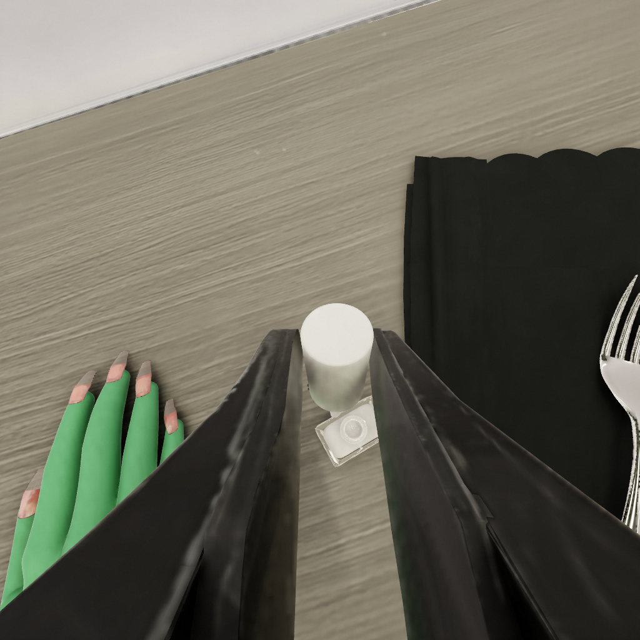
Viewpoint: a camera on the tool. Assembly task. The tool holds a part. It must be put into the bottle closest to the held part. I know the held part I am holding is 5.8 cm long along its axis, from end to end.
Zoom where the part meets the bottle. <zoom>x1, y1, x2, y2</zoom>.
<zoom>280, 370, 380, 470</zoom>
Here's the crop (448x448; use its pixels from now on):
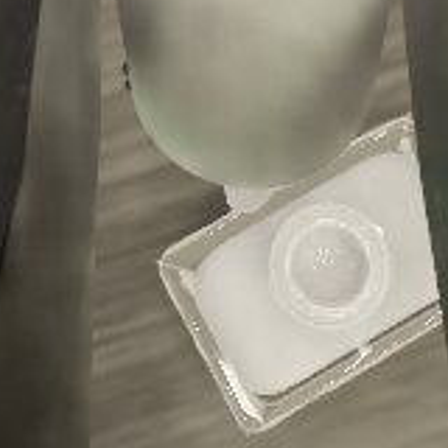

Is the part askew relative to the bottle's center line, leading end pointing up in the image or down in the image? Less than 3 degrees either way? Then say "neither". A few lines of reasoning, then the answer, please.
Leading end at [250, 199]
30 mm back along its center line: [251, 52]
If it were straight, that would be at [221, 164]
The difference has a component of 113.8 px up in the image
At about 16.34 px/mm, that's 113.8 / 16.34 = 7.0 mm
Its top leans asin(7.0 / 30) = 13° that way, so its leading end points down in the image
Final answer: down

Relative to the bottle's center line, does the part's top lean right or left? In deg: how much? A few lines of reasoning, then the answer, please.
Leading end at [250, 199]
30 mm back along its center line: [251, 52]
If it were straight, that would be at [221, 164]
The difference has a component of 31.3 px right
At about 16.06 px/mm, that's 31.3 / 16.06 = 1.9 mm
Its top leans asin(1.9 / 30) = 4° that way, so its leading end points left
Final answer: right, 4 degrees

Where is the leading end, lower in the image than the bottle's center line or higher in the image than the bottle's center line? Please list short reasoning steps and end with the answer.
Leading end at [250, 199], bottle at [329, 265]
Gap along the axis ≈ 26.7 mm
Pushed straight in, it lands at [266, 218]
Its miss has a component of 47.1 px up in the image
Scale that way ≈ 10.92 px/mm
Offset = 47.1 / 10.92 = 4.3 mm
Final answer: higher
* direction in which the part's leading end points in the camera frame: [0.04, 0.55, 0.84]
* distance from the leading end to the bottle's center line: 7.3 mm
